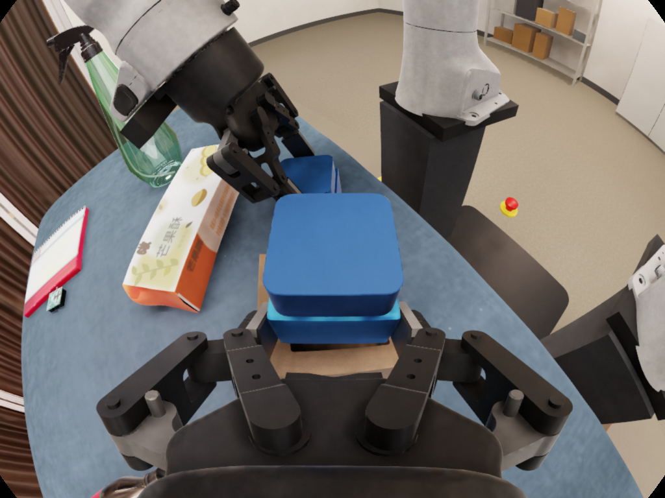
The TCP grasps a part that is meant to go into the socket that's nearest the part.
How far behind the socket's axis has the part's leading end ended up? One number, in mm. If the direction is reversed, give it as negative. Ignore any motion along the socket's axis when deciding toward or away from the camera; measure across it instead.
-6
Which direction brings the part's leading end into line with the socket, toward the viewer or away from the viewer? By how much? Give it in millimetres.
6 mm away
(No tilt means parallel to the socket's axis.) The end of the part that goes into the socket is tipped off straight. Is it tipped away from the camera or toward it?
away
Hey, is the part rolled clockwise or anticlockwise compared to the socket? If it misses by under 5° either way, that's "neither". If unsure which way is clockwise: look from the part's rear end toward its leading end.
Clockwise
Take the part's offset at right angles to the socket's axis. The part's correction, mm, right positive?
3 mm
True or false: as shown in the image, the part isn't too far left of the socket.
False
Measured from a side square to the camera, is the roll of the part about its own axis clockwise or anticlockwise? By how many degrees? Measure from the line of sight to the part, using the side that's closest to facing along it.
1° clockwise
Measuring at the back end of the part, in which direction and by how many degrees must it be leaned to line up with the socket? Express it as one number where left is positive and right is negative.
-7°
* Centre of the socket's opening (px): (335, 306)
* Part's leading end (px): (333, 295)
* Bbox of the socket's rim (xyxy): [286, 270, 390, 351]
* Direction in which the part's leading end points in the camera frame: [0.01, 0.59, 0.81]
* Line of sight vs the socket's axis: 35°
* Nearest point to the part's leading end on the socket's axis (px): (340, 289)
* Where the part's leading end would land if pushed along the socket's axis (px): (329, 312)
